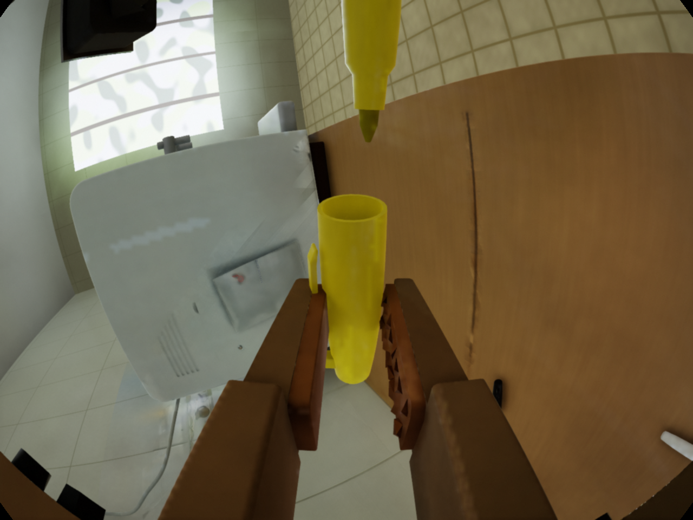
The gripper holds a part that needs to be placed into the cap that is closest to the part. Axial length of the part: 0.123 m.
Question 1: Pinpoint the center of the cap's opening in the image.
[352, 206]

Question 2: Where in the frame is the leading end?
[368, 141]

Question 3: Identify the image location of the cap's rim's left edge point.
[321, 206]

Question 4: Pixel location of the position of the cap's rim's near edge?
[351, 220]

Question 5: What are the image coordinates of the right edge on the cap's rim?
[383, 207]

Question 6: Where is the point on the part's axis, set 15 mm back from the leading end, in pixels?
[370, 58]

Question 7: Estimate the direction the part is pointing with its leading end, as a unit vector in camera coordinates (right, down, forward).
[-0.01, 0.83, 0.55]

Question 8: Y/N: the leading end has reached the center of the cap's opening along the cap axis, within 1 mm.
No

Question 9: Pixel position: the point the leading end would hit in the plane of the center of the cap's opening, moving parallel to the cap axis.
[367, 203]

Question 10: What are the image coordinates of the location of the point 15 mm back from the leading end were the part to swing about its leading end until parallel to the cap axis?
[368, 58]

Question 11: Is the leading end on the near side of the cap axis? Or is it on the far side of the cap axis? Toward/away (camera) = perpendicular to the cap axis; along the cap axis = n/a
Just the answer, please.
Far side

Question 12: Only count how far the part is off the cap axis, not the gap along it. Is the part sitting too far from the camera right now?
Yes

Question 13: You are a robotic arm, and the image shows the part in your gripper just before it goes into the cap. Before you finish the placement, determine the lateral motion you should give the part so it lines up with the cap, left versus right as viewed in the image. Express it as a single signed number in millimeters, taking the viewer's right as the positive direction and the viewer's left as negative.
-2.9 mm

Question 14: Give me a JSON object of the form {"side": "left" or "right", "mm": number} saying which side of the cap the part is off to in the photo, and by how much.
{"side": "right", "mm": 2.9}

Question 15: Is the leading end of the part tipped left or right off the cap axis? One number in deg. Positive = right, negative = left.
-2

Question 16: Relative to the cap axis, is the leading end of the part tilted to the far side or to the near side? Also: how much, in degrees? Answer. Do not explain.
0°

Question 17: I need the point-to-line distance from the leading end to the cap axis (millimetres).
3.3
